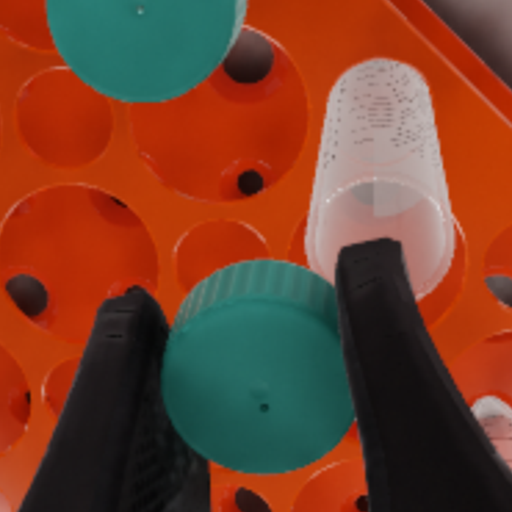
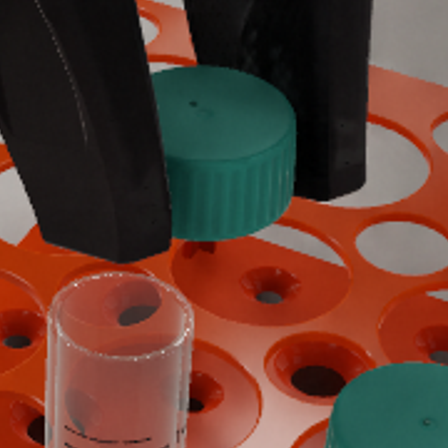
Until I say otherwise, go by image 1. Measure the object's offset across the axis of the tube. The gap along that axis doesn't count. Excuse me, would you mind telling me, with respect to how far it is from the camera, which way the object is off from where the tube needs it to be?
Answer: Too far from the camera
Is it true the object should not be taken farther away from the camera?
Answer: Yes
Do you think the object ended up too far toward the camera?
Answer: No
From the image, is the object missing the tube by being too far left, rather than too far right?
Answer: Yes
